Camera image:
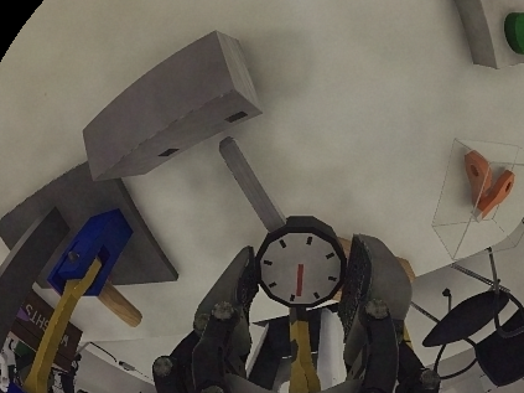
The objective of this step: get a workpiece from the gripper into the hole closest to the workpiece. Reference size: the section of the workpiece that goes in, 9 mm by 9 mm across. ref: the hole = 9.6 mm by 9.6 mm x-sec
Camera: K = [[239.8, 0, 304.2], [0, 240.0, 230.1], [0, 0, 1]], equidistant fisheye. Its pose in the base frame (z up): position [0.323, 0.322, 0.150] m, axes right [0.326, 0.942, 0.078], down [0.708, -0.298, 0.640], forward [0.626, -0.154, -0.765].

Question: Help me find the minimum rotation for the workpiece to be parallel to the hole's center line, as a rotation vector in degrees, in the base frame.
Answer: [5, -4, -10]
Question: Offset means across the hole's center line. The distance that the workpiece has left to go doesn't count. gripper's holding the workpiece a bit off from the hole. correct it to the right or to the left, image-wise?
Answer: to the right
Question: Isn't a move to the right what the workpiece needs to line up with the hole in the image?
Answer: Yes
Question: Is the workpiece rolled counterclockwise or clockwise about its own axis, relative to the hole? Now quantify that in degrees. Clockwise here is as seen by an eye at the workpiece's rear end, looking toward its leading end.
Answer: Hard to tell from this view: somewhere between 18.0 degrees clockwise and 13.0 degrees counterclockwise. A closer look or another angle would help.
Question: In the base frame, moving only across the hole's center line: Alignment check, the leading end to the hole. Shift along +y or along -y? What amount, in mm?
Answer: 8.8 mm +y
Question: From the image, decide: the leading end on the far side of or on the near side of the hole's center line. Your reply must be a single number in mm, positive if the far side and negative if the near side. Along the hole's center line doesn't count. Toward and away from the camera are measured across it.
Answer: 2.9
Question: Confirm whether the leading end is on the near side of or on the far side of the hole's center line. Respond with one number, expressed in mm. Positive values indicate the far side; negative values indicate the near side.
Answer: 2.9
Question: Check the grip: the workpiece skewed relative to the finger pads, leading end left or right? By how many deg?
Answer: 31.1 degrees left
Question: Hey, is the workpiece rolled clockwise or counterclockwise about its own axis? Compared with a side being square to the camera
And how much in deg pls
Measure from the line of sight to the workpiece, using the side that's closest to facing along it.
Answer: Unclear from this view: somewhere between 13.0 degrees clockwise and 18.0 degrees counterclockwise. I'd look again from closer, or from another side.
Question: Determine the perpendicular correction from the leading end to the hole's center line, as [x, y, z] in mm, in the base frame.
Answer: [-0.1, 8.8, 0.2]
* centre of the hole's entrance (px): [236, 117]
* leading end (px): [225, 139]
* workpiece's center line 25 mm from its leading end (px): [251, 182]
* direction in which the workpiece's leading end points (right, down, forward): [-0.50, -0.83, -0.25]
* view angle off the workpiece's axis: 76.3 degrees
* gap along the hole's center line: 8.0 mm
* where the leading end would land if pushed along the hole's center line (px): [220, 124]
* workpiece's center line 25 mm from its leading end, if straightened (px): [242, 187]
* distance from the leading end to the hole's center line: 8.8 mm
